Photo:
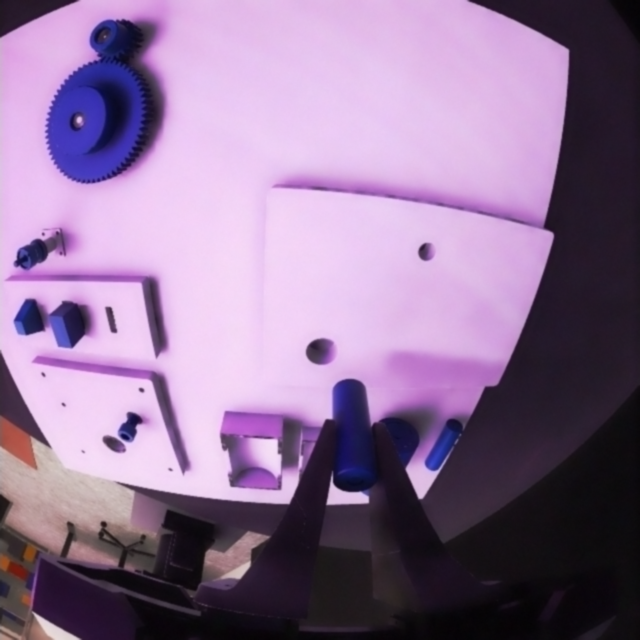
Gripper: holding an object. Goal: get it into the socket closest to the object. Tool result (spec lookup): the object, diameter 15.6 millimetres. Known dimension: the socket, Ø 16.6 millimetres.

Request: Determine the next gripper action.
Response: Tilt the object's back end 3.9° right and 2.5° away from the camera, pivoting on its leading end. Move the object 10.3 mm left and 3.2 mm toward the camera. Then push it straight in.
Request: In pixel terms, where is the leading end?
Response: (349, 391)
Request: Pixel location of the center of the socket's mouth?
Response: (322, 352)
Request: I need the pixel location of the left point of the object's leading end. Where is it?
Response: (332, 393)
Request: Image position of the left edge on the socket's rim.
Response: (306, 354)
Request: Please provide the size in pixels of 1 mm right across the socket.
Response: 1.9
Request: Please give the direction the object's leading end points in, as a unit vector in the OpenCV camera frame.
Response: [0.02, -0.47, 0.88]
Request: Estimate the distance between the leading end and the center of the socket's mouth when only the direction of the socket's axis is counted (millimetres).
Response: 29.2 mm
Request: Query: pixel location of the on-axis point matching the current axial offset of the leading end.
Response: (325, 389)
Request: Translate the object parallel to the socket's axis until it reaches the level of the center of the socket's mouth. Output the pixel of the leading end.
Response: (342, 354)
